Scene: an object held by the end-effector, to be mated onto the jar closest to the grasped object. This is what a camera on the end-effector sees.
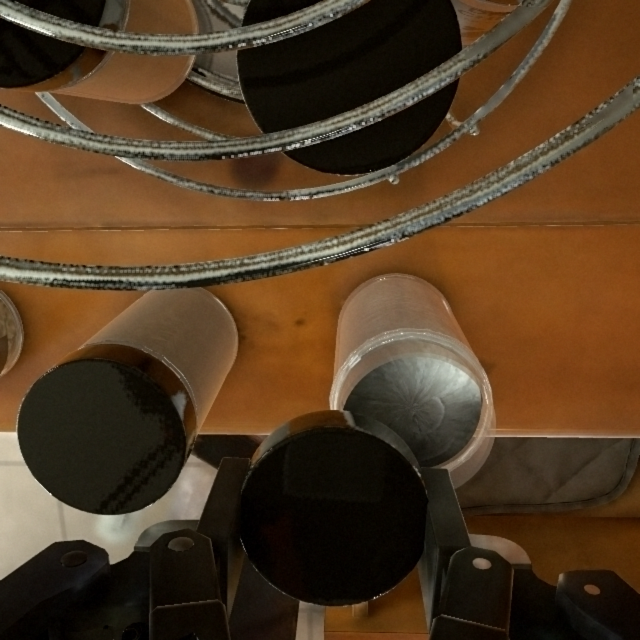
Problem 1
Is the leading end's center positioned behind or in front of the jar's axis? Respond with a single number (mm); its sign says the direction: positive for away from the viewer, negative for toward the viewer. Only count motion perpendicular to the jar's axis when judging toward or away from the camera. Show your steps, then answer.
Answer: Leading end at (333, 496), jar at (415, 428)
Gap along the axis ≈ 9.8 mm
Pushed straight on, it lands at (334, 476)
Its miss has a component of 44.0 px away from the viewer
Scale that way ≈ 3.59 px/mm
Offset = 44.0 / 3.59 = 12.3 mm
=> +12.3
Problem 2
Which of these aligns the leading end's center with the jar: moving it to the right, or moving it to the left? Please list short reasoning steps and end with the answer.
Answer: Leading end at (333, 496), jar at (415, 428)
Gap along the axis ≈ 9.8 mm
Pushed straight on, it lands at (334, 476)
Its miss has a component of 83.7 px to the left
Scale that way ≈ 3.95 px/mm
Offset = 83.7 / 3.95 = 21.2 mm
=> Right
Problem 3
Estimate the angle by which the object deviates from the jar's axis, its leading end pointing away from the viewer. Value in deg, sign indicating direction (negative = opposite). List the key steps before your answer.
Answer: If it were straight, the object would be seen about 30° from end-on
It's seen about 25° from end-on
Its back end leans 30 - 25 = 5° toward the viewer, so its leading end points away from the viewer
=> +5
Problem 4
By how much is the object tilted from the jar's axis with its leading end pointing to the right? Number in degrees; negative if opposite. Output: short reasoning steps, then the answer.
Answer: Leading end at (333, 496)
10 mm back along its center line: (333, 515)
If it were straight, that would be at (332, 518)
The difference has a component of 0.8 px to the right
At about 4.35 px/mm, that's 0.8 / 4.35 = 0.2 mm
Its back end leans asin(0.2 / 10) = 1° that way, so its leading end points to the left
=> -1
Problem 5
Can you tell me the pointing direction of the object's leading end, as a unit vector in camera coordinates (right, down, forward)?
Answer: [0.04, -0.19, 0.98]
